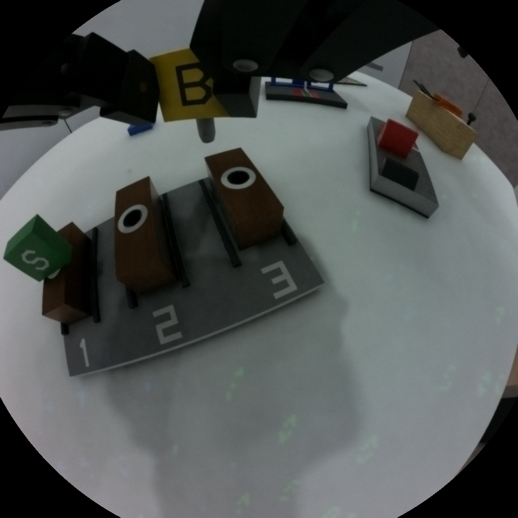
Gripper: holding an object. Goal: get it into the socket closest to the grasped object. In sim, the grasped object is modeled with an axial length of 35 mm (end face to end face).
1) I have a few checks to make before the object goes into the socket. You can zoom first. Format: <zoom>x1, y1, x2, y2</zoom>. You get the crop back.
<zoom>120, 30, 290, 200</zoom>
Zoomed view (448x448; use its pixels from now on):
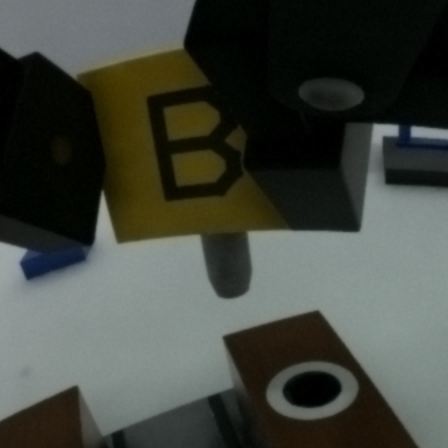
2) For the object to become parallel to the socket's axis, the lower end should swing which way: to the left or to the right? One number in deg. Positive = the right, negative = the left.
1
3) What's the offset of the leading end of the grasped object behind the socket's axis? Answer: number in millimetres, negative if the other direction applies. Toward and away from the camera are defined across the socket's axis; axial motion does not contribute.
4
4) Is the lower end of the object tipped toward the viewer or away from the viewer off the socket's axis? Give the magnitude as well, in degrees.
Toward, 1 degree
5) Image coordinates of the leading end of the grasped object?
(233, 292)
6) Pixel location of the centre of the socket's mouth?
(312, 388)
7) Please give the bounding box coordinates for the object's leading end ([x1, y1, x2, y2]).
[214, 283, 251, 301]
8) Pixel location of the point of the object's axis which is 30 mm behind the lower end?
(203, 82)
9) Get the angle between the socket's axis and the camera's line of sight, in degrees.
50 degrees
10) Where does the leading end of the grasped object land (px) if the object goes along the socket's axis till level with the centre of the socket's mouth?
(250, 381)
